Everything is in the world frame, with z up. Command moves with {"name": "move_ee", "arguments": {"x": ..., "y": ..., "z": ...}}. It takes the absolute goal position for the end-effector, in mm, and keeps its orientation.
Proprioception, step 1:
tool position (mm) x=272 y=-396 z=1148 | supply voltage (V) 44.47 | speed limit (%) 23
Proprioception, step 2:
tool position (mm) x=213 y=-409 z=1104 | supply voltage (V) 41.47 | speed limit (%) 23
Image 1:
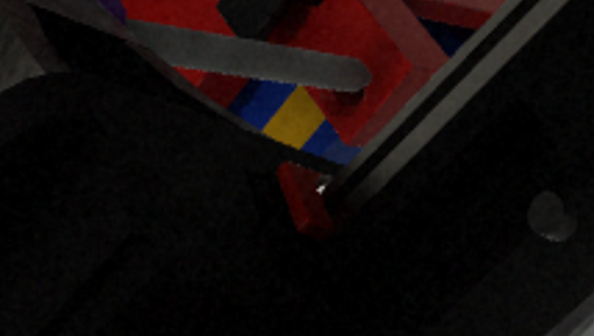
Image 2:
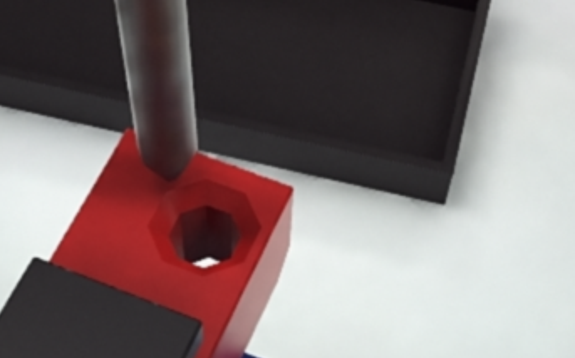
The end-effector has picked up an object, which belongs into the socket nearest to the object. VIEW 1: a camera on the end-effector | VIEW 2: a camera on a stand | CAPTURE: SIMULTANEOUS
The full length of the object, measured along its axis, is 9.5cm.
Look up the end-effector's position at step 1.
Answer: x=272 y=-396 z=1148
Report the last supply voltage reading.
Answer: 41.47 V
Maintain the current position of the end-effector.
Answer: {"name": "move_ee", "arguments": {"x": 213, "y": -409, "z": 1104}}
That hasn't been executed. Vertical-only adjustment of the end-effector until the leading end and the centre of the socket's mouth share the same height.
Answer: {"name": "move_ee", "arguments": {"x": 213, "y": -409, "z": 1103}}
